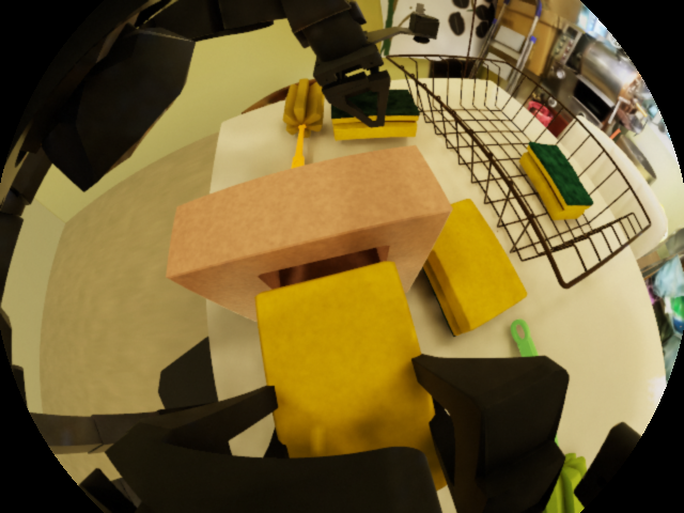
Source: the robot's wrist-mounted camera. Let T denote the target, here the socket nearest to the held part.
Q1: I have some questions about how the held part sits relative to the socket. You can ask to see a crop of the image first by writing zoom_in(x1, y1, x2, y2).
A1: zoom_in(190, 203, 500, 513)
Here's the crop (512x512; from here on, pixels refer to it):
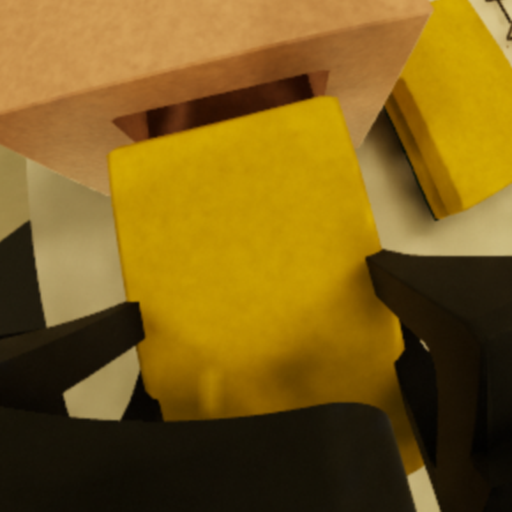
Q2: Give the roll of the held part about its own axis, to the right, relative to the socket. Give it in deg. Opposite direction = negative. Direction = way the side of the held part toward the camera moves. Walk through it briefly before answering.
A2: Across its leading end, its midline runs from (135, 162) to (332, 113)
Matched to the socket, that would run from (132, 160) to (331, 116)
So it's rolled about 5° to the left
So: -5
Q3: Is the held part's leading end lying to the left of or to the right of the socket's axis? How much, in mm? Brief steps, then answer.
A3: Leading end at (230, 139), socket at (227, 119)
Gap along the axis ≈ 8.9 mm
Pushed straight in, it lands at (224, 113)
Its miss has a component of 1.2 px to the left
Scale that way ≈ 3.16 px/mm
Offset = 1.2 / 3.16 = 0.4 mm
So: Left, 0.4 mm
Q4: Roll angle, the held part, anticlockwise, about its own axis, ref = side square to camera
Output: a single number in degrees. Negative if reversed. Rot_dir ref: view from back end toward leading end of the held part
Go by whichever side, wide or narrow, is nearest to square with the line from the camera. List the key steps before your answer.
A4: Across its leading end, its midline runs from (135, 162) to (332, 113)
Square to the camera, that would run from (129, 158) to (330, 118)
So it's rolled about 9° anticlockwise
So: 9
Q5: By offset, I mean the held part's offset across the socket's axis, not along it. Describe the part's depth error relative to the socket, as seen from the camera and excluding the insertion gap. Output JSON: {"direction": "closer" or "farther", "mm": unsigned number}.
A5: {"direction": "closer", "mm": 6.0}
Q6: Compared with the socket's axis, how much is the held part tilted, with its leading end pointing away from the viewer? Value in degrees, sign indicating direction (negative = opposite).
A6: -1
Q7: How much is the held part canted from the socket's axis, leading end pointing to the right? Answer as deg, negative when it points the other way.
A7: 0
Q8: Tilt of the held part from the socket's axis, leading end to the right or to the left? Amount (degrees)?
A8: 0°
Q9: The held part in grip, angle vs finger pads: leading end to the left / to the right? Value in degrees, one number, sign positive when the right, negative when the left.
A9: 0
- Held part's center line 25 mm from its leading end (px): (247, 221)
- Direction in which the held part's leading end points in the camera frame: [-0.21, -0.89, 0.41]
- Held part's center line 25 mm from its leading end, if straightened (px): (247, 221)
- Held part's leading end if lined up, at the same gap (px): (232, 145)
